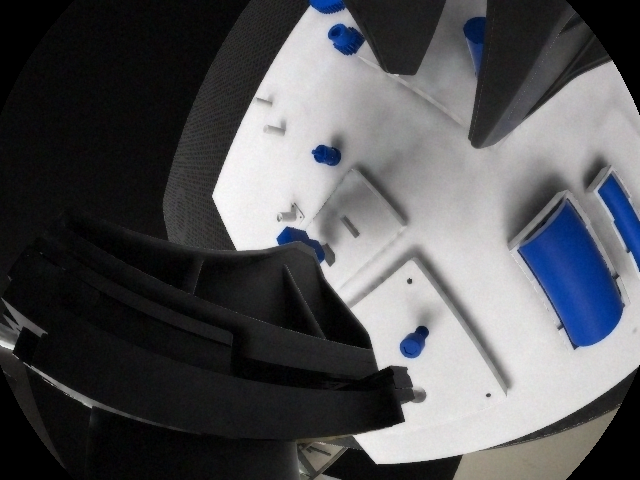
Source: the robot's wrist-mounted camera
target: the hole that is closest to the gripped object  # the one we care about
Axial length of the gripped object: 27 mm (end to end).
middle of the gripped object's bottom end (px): (317, 251)
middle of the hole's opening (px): (326, 252)
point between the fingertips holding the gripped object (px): (297, 253)
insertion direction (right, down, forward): [0.66, -0.11, 0.74]
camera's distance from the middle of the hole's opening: 16.4 cm
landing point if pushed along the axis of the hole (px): (326, 249)
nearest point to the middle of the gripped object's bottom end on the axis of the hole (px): (317, 254)
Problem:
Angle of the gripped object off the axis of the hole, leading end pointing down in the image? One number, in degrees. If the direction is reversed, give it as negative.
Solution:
15
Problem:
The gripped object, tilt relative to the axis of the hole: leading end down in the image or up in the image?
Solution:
down
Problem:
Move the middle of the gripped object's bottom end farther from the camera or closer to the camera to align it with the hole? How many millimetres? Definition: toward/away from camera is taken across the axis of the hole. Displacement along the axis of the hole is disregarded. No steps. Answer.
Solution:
0.7 mm farther
